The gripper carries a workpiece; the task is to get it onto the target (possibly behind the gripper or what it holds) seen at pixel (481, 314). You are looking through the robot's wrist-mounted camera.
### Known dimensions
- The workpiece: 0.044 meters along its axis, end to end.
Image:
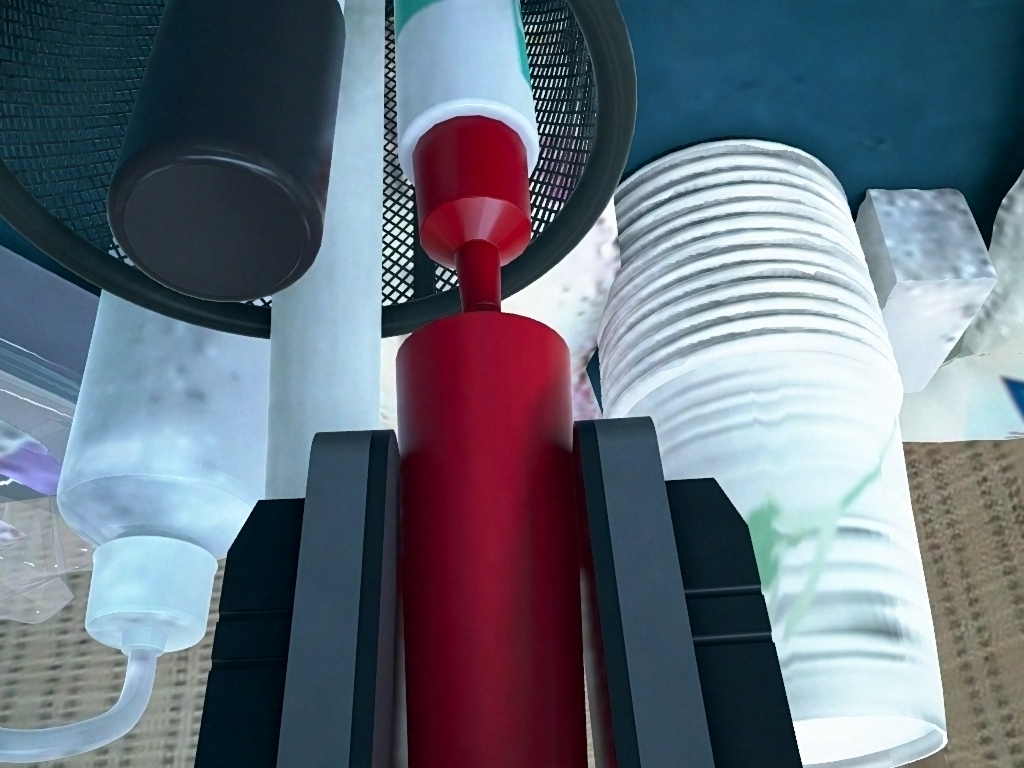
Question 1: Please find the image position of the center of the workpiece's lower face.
(483, 360)
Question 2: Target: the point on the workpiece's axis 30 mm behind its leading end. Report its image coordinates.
(493, 653)
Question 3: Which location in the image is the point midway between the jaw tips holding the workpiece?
(489, 543)
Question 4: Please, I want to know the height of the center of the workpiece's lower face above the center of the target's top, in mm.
5.7 mm
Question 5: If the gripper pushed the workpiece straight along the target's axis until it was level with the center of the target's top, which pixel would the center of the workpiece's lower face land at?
(481, 315)
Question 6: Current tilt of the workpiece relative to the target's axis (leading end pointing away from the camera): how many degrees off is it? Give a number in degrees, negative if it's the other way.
-3
